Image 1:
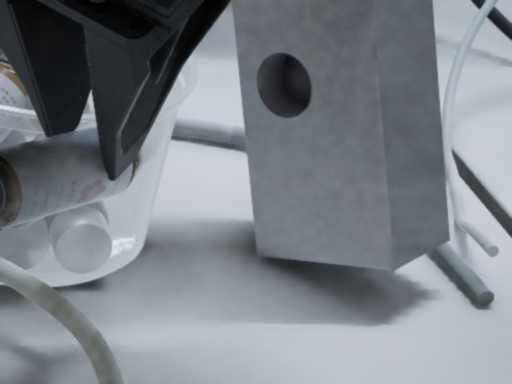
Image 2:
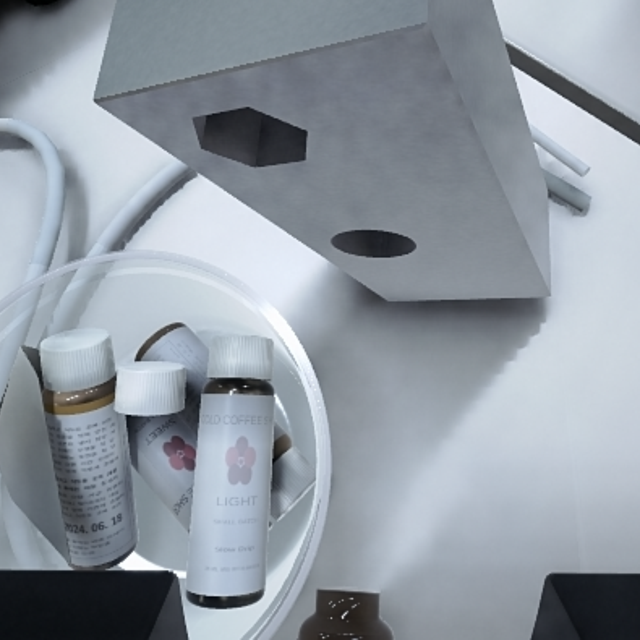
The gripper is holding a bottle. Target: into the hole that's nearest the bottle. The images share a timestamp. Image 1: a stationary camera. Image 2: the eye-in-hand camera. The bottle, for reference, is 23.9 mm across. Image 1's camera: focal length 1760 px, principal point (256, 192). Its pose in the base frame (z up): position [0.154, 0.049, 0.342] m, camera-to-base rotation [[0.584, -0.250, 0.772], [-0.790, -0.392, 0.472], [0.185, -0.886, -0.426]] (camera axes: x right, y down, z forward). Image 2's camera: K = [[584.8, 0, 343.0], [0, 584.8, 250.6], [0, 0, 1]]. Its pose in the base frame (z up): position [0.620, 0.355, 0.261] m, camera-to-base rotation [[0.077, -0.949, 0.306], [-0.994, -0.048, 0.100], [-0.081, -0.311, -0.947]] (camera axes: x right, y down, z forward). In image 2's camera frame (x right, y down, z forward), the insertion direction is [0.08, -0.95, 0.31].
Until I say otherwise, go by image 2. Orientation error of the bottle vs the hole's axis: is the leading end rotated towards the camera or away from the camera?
away
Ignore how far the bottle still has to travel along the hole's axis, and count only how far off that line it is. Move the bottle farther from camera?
No
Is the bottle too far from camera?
Yes
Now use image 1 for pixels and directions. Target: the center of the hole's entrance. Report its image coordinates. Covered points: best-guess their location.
(283, 85)
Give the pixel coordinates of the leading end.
(123, 156)
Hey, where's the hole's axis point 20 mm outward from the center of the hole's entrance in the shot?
(252, 96)
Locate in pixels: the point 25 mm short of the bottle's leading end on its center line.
(76, 168)
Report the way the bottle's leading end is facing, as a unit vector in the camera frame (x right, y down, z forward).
[0.54, -0.18, 0.82]
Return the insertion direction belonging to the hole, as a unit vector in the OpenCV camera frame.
[0.58, -0.25, 0.77]
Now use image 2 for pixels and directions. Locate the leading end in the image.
(348, 590)
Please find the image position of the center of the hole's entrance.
(373, 244)
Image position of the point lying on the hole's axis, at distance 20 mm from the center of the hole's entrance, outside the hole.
(368, 312)
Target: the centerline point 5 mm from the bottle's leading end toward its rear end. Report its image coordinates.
(347, 613)
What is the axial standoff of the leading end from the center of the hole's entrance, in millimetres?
89.9
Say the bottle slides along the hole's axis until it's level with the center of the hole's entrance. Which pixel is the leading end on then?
(370, 251)
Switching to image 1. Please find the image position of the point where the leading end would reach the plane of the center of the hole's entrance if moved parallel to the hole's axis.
(278, 99)
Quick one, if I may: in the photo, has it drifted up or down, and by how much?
Down, 4.3 mm
